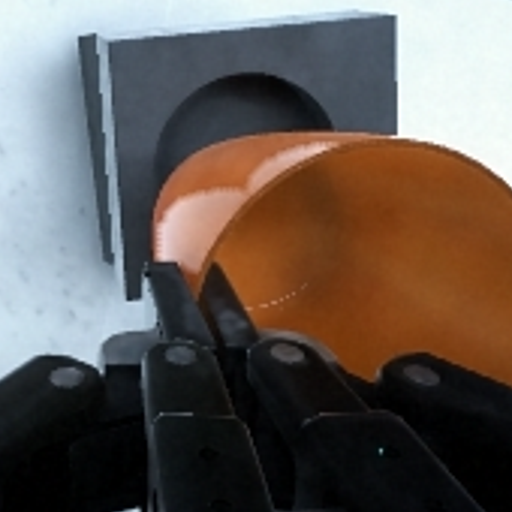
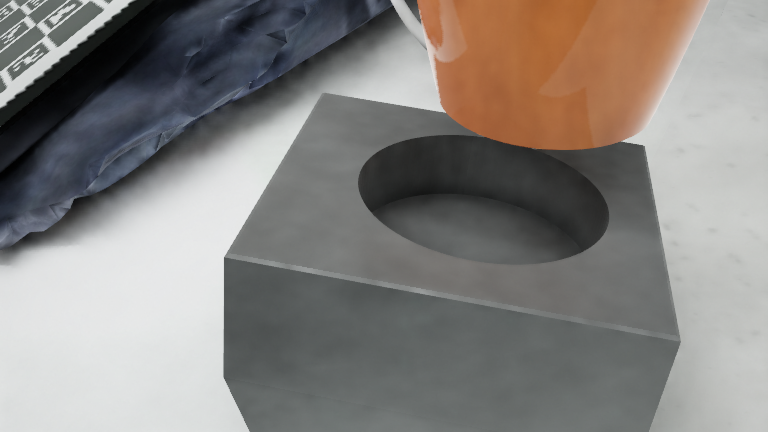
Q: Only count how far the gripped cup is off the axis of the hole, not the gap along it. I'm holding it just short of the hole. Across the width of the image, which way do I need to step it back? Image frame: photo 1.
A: To the right.
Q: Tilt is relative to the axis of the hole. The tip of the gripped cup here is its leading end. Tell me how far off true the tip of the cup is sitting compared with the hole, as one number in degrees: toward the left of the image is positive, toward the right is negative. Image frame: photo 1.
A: 5°
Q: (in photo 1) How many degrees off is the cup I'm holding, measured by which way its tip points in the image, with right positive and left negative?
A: -5°
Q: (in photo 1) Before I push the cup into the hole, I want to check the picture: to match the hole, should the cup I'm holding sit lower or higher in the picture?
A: higher
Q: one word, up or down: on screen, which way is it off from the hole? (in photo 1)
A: down
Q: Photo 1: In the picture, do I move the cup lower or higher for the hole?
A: Move it higher in the picture.
